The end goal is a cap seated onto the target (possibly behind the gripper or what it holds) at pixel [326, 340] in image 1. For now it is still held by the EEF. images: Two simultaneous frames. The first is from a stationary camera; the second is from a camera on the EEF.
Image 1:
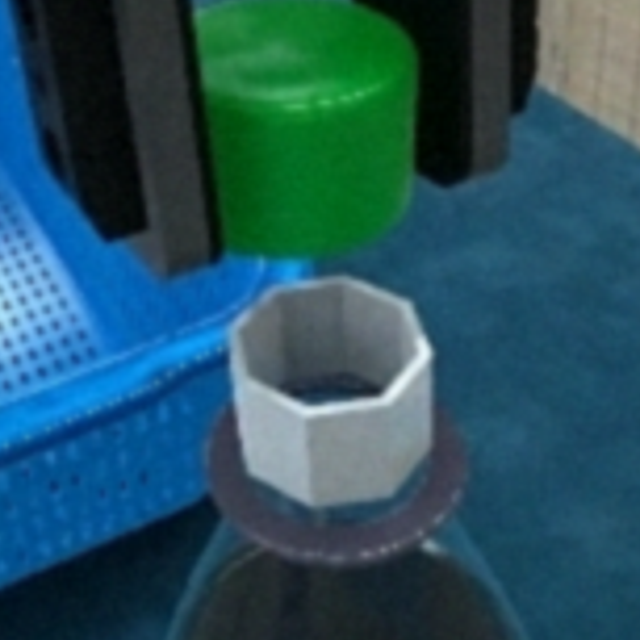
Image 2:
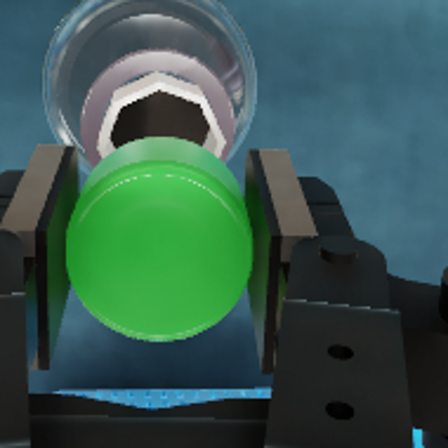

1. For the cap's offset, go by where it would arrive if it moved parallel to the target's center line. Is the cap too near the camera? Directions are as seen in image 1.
No
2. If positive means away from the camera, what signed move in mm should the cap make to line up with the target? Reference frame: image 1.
-9.1 mm
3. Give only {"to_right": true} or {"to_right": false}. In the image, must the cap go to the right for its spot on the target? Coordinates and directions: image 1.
{"to_right": true}
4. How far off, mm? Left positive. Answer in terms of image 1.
4.0 mm
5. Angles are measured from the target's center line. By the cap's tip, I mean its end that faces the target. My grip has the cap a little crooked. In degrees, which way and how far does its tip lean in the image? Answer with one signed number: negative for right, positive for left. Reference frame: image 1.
3°
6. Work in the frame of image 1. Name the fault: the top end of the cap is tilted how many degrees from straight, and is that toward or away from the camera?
2 degrees away from the camera
